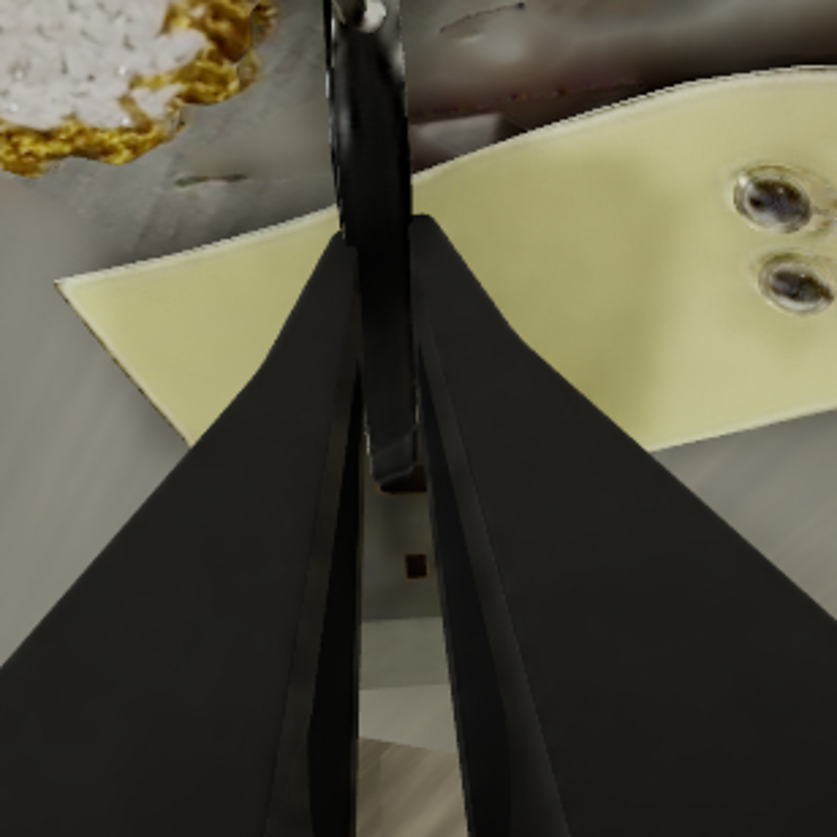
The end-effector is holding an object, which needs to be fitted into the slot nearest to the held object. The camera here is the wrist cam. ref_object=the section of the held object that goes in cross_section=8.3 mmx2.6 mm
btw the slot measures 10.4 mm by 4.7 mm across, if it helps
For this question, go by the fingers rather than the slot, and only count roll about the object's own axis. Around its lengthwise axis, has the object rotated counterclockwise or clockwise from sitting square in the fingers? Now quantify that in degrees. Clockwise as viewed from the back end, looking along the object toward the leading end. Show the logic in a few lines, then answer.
Across its leading end, its midline runs from (375, 482) to (412, 471)
Square in the fingers, that would run from (375, 478) to (413, 475)
So it's rolled about 11° counterclockwise
Answer: counterclockwise, 11 deg

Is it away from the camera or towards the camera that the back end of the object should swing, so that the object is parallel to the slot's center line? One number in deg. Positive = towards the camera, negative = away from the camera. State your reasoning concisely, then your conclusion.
Leading end at (394, 477)
50 mm back along its center line: (384, 310)
If it were straight, that would be at (407, 273)
The difference has a component of 36.0 px towards the camera
At about 5.62 px/mm, that's 36.0 / 5.62 = 6.4 mm
Its back end leans asin(6.4 / 50) = 7° that way, so its leading end points away from the camera
Answer: -7

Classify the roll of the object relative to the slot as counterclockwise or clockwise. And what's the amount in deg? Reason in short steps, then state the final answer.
Across its leading end, its midline runs from (375, 482) to (412, 471)
Matched to the slot, that would run from (375, 479) to (413, 475)
So it's rolled about 10° counterclockwise
Answer: counterclockwise, 10 deg

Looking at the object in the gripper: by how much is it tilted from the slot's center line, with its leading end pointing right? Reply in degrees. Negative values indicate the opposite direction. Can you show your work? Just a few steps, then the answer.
Leading end at (394, 477)
50 mm back along its center line: (384, 310)
If it were straight, that would be at (407, 273)
The difference has a component of 19.4 px left
At about 6.88 px/mm, that's 19.4 / 6.88 = 2.8 mm
Its back end leans asin(2.8 / 50) = 3° that way, so its leading end points right
Answer: 3

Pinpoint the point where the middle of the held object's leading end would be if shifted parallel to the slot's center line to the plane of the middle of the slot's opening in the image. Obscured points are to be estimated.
(394, 483)

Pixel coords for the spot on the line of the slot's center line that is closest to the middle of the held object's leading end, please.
(409, 473)

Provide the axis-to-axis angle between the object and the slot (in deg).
8 deg
